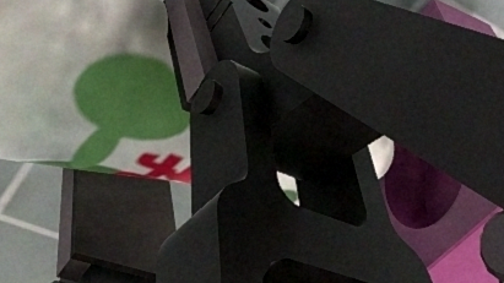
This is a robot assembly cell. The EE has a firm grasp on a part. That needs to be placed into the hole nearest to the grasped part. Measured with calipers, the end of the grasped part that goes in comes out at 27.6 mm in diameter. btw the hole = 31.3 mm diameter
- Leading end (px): (370, 150)
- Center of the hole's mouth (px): (422, 166)
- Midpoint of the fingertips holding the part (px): (164, 91)
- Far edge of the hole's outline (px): (388, 154)
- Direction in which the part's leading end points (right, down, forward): [0.74, 0.33, 0.58]
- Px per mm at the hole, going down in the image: 3.9
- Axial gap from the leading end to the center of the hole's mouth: 8 mm
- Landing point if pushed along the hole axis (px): (392, 158)
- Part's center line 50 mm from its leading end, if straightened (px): (208, 92)

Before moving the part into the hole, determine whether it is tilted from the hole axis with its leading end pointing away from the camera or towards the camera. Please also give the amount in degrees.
Away, 17 deg

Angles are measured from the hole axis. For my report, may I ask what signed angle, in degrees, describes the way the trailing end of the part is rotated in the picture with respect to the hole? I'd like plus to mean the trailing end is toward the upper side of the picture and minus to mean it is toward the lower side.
-2°

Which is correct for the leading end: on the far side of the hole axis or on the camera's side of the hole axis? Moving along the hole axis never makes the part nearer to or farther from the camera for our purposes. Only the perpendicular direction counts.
Far side

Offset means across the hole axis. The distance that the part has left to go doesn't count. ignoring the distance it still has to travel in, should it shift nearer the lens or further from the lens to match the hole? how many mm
nearer the lens, 13 mm
